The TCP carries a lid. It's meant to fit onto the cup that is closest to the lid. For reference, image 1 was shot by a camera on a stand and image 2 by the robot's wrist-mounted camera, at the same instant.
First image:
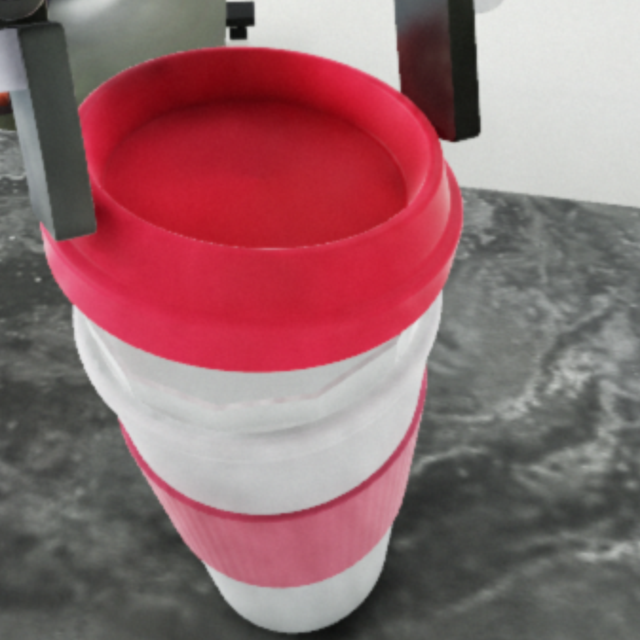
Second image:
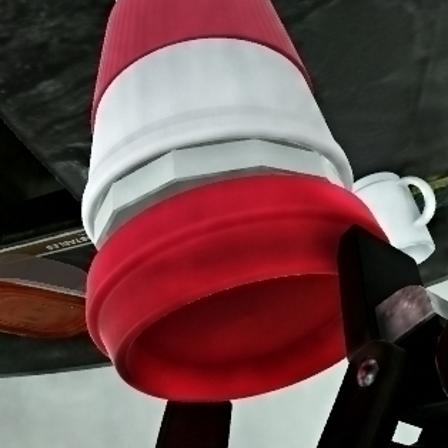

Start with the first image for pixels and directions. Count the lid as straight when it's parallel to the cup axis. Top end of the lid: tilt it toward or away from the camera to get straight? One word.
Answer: toward

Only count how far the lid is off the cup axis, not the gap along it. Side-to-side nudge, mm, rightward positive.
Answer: -1.2 mm

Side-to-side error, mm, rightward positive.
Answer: 1.2 mm

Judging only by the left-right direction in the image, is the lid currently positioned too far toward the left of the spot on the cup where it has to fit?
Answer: No

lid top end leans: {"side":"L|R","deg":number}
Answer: {"side":"R","deg":9}

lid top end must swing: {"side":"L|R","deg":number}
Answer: {"side":"L","deg":9}

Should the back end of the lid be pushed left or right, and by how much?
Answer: Left, 9°
